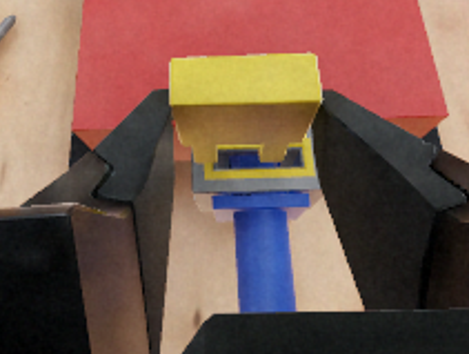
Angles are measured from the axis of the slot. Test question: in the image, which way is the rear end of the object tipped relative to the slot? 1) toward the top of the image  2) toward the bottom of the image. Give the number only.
1
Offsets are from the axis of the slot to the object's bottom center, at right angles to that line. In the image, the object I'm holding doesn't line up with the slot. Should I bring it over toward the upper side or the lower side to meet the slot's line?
upper
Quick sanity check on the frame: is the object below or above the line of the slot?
Below
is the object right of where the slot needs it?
no
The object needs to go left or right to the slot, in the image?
Right
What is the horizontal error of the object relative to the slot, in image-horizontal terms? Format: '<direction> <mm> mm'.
left 6 mm
